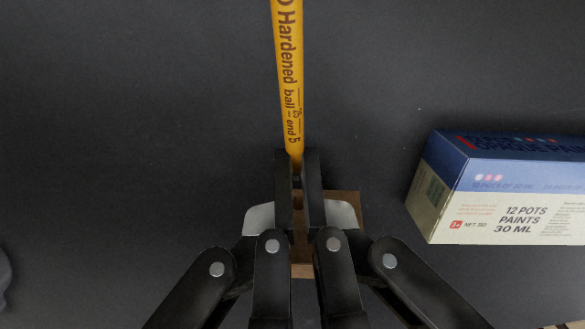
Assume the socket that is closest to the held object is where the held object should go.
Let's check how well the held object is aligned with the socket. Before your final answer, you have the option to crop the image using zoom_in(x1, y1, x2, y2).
zoom_in(230, 140, 330, 240)
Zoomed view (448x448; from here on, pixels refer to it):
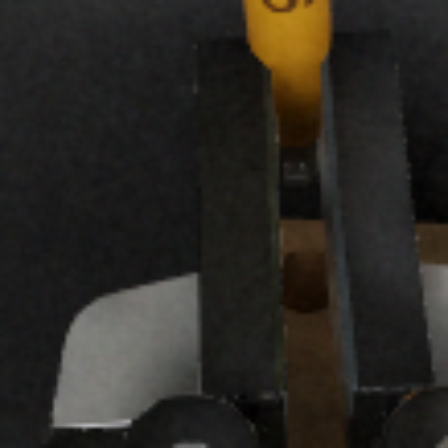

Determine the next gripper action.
Swing the held object's rear end 3° to the right, pivoting on its leading end. Shift the held object 2.0 mm to the right and 2.0 mm further from the camera. Then guide it straight in.

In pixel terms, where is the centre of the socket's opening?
(306, 280)

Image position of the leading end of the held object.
(296, 170)

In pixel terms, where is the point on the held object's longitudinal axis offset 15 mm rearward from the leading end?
(292, 97)

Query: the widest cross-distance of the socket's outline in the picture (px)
72

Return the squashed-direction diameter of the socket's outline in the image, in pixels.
64

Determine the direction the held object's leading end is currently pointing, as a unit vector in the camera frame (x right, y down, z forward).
[0.04, 0.54, 0.84]

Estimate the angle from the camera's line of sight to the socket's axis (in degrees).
25

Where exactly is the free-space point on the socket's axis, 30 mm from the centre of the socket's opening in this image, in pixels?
(314, 167)

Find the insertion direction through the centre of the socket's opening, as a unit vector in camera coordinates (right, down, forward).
[-0.01, 0.54, 0.84]

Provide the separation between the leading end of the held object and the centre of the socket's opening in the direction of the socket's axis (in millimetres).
32.5

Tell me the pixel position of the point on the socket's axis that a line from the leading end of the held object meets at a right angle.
(315, 156)

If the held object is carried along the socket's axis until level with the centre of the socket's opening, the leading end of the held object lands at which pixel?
(290, 293)

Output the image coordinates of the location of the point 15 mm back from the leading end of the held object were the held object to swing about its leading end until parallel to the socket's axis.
(300, 96)
